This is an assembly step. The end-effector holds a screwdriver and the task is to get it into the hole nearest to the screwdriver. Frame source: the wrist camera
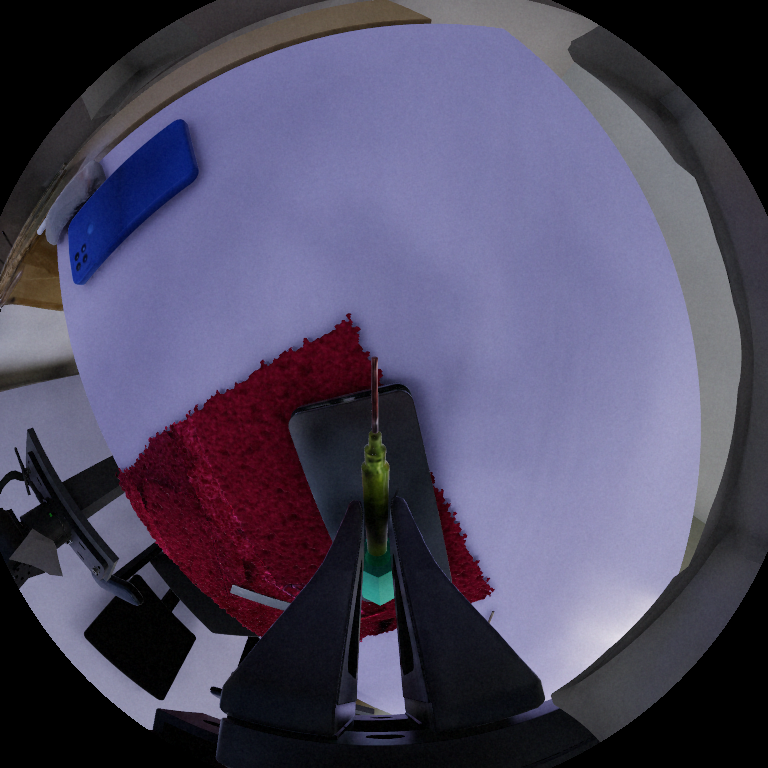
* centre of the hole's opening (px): (377, 556)
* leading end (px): (377, 549)
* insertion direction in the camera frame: [0.01, 0.86, 0.50]
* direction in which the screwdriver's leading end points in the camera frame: [0.00, 0.91, 0.41]
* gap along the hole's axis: 2.3 mm
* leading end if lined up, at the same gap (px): (377, 553)
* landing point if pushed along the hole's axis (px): (377, 551)

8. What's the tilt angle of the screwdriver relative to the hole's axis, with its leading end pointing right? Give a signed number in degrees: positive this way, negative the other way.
-1

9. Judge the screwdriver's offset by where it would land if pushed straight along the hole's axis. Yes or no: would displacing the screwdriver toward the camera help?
Yes

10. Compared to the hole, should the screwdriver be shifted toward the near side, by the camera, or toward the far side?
Toward the near side, 2.3 mm.

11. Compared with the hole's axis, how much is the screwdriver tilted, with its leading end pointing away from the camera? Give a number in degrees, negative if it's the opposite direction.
-6

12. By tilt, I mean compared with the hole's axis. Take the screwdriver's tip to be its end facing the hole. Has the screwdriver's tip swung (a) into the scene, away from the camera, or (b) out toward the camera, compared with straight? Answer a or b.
b
